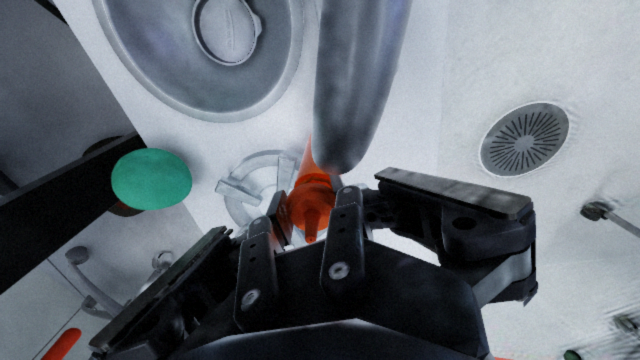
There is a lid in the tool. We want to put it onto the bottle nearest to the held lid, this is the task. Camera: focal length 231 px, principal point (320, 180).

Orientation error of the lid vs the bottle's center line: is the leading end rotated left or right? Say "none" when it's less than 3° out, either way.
Left
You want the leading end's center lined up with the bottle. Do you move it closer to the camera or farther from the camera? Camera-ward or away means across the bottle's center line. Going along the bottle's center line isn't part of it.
Farther
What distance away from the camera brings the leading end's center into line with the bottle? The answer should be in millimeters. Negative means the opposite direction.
3
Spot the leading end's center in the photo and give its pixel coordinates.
(312, 204)
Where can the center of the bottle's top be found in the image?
(316, 195)
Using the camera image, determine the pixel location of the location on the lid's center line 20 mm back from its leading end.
(313, 225)
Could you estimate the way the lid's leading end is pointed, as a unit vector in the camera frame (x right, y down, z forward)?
[-0.04, -0.53, 0.85]
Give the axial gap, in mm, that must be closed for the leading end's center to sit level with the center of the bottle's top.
14 mm
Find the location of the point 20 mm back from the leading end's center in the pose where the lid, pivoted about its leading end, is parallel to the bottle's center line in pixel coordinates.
(309, 225)
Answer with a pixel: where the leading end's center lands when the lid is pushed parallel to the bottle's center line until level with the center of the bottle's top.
(313, 192)
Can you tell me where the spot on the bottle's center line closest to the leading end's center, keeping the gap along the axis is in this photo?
(315, 207)
